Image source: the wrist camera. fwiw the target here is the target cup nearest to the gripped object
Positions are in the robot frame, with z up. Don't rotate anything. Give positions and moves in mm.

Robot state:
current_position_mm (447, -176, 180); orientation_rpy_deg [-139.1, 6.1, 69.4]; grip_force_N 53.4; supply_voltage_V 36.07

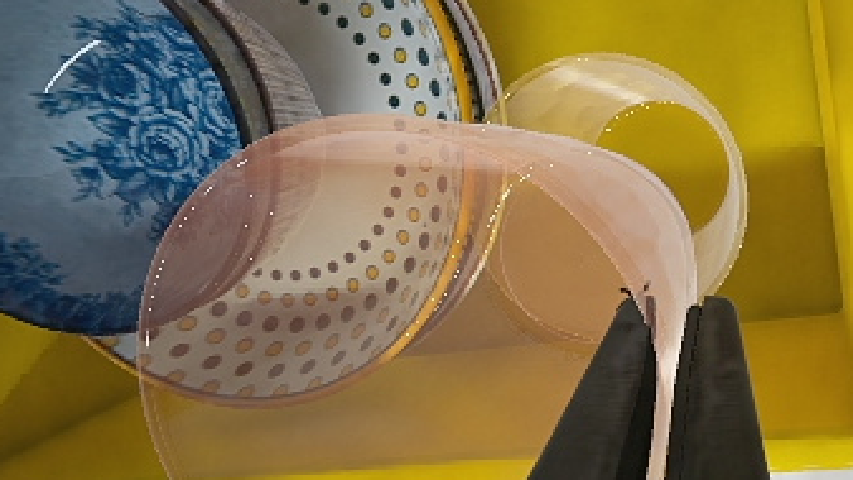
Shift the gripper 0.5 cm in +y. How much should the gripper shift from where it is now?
(0, 5, 0)
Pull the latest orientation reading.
[-139.1, 6.1, 69.4]
